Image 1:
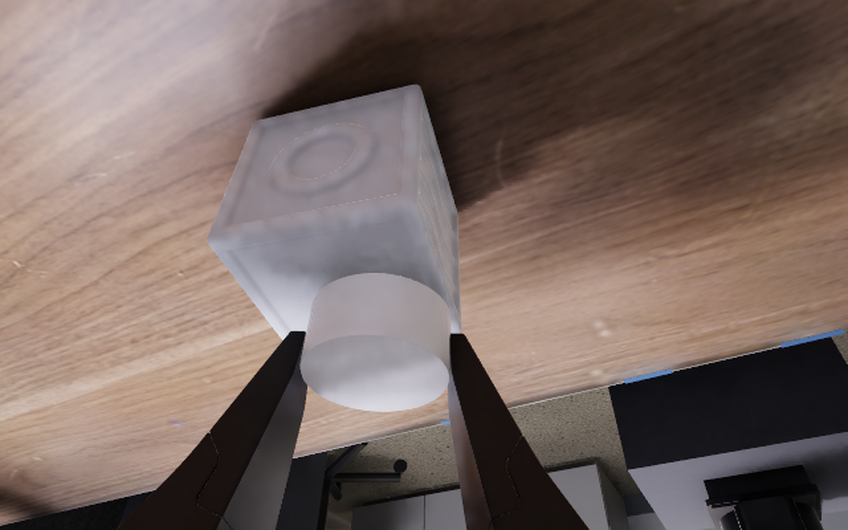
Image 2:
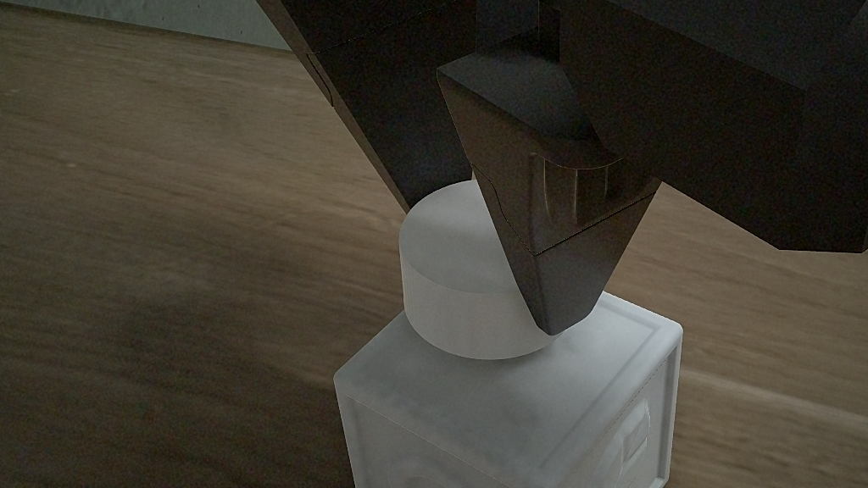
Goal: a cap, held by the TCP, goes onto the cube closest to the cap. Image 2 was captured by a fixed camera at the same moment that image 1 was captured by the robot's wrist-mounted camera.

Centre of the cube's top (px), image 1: (344, 292)
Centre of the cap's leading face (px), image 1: (381, 317)
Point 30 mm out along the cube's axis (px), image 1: (329, 393)
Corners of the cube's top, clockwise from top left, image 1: (201, 239), (414, 199), (463, 335), (293, 358)
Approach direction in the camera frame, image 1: [0.02, -0.74, 0.68]
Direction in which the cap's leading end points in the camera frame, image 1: [0.04, -0.75, 0.66]
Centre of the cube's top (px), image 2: (508, 349)
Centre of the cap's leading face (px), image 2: (490, 297)
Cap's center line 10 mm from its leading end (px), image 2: (490, 261)
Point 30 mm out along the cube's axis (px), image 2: (503, 237)
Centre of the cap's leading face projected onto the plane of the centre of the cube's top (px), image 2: (492, 315)
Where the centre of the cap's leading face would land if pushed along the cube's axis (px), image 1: (382, 301)
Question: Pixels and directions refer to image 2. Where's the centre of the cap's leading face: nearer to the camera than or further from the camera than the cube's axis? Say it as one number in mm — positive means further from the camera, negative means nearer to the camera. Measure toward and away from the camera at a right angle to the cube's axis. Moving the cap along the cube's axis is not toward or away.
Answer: 10.2
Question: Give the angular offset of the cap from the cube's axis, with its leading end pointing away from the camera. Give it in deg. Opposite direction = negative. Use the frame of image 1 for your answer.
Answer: -1
